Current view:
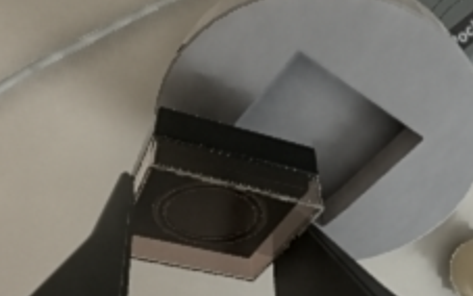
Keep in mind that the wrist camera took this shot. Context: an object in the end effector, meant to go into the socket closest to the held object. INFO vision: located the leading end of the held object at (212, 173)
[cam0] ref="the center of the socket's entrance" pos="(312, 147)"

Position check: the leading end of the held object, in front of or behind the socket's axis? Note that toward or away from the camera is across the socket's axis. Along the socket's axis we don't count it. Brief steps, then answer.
Leading end at (212, 173), socket at (312, 147)
Gap along the axis ≈ 11.2 mm
Pushed straight in, it lands at (218, 149)
Its miss has a component of 13.8 px away from the viewer
Scale that way ≈ 2.85 px/mm
Offset = 13.8 / 2.85 = 4.8 mm
Answer: behind
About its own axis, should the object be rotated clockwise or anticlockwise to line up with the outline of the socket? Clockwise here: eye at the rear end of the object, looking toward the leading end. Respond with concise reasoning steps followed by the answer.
Across its leading end, its midline runs from (137, 154) to (281, 190)
Matched to the socket, that would run from (143, 145) to (273, 197)
So it's rolled about 12° anticlockwise
Answer: clockwise
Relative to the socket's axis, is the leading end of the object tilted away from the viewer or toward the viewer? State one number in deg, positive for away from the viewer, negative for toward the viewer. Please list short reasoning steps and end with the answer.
If it were straight, the object would be seen about 39° from end-on
It's seen about 54° from end-on
Its rear end leans 54 - 39 = 15° away from the viewer, so its leading end points toward the viewer
Answer: -15
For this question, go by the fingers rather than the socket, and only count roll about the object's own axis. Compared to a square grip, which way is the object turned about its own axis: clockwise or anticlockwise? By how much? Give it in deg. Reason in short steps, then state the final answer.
Across its leading end, its midline runs from (137, 154) to (281, 190)
Square in the fingers, that would run from (137, 155) to (281, 189)
So it's rolled about 0°
Answer: 0°
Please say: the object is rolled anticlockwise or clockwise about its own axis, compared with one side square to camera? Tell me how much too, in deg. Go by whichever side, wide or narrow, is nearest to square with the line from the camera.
clockwise, 18°
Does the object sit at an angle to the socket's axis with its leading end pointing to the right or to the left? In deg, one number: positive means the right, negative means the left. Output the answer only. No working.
-8
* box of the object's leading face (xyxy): [120, 103, 316, 225]
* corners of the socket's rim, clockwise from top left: (298, 49), (426, 139), (323, 228), (208, 155)
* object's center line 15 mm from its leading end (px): (209, 222)
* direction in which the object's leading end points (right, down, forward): [0.02, -0.68, 0.74]
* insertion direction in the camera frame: [0.14, -0.45, 0.88]
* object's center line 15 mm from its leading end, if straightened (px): (201, 211)
